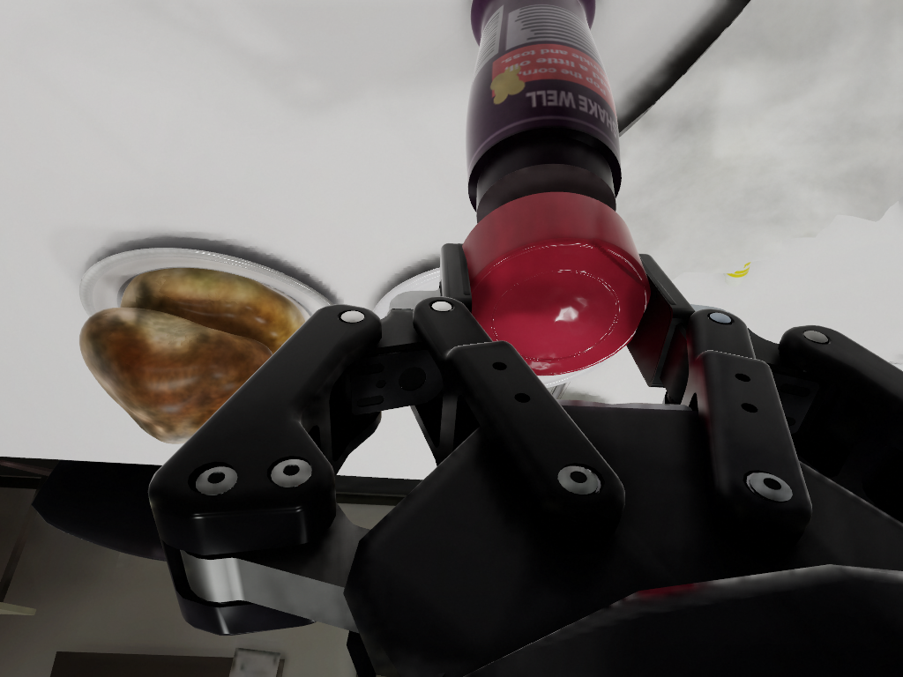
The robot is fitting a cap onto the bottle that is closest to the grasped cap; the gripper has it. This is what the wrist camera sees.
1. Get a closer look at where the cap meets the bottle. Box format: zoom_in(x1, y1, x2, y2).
zoom_in(420, 90, 720, 390)
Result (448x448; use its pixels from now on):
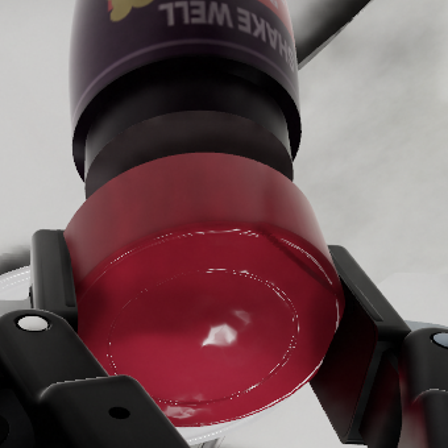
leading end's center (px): [186, 264]
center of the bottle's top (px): [187, 188]
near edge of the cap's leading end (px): [176, 153]
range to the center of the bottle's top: 18.6 cm
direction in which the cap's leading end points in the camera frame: [-0.02, -0.73, 0.68]
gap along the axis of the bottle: 21.2 mm
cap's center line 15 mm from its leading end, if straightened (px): [190, 330]
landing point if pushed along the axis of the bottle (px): [181, 179]
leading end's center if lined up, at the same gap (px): [193, 272]
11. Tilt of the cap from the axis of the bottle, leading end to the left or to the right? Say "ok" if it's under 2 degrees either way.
left
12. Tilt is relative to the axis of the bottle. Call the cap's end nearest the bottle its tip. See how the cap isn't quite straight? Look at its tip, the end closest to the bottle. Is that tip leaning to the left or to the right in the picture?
Left
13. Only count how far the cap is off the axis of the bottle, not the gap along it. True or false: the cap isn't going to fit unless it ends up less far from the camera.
False
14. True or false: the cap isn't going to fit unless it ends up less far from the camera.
False
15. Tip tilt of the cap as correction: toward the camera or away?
As correction, the tip should be tilted 12° toward the camera.
